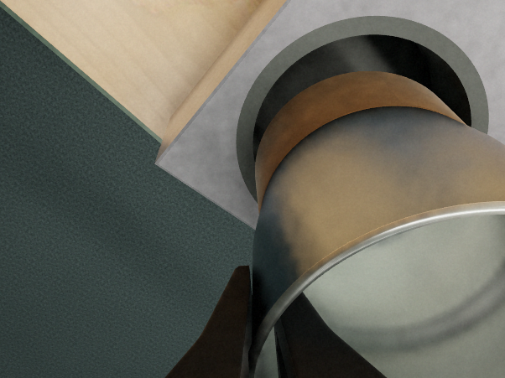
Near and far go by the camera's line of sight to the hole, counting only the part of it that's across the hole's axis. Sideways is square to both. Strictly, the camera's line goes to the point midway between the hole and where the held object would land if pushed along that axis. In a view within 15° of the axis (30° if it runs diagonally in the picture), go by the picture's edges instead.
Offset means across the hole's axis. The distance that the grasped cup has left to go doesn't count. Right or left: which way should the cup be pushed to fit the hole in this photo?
It should be pushed to the right.
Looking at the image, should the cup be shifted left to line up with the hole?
No
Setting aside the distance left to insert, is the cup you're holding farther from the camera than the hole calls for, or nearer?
Farther
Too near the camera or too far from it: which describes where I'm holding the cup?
Too far from it.
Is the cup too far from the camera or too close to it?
Too far from the camera, by 7.4 mm.
